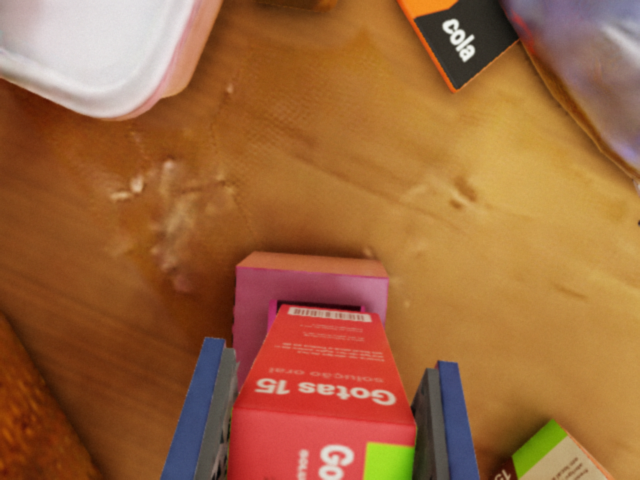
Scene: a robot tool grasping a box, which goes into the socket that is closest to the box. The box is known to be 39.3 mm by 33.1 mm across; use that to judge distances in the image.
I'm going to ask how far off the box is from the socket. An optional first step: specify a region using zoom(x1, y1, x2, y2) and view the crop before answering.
zoom(140, 190, 430, 480)
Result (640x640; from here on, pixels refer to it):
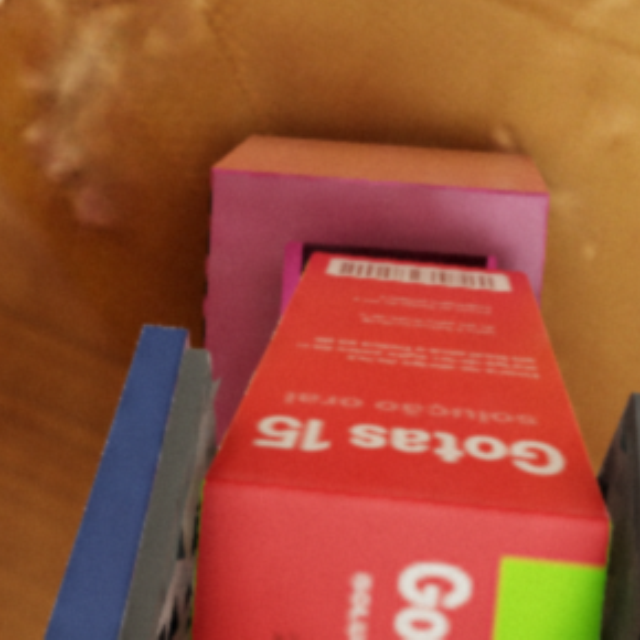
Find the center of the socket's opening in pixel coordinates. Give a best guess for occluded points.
[382, 370]
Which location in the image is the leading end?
[407, 386]
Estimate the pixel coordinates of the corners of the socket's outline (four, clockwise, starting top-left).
[285, 240], [497, 257], [478, 498], [270, 481]
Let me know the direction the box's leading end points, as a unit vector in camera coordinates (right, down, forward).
[0.03, -0.09, 1.00]
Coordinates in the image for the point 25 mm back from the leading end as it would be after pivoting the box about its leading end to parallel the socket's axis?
[402, 449]
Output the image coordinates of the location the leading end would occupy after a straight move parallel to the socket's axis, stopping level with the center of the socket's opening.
[409, 370]
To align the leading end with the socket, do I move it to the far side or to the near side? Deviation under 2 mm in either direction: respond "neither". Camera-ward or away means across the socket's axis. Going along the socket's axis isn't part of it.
neither
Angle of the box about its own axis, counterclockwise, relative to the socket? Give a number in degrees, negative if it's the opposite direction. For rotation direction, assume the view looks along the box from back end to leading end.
-1
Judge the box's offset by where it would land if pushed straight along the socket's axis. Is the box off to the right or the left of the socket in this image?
The right
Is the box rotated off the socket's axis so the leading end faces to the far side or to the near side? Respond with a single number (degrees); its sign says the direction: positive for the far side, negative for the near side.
1
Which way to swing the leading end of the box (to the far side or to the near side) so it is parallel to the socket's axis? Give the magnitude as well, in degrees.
1° to the near side
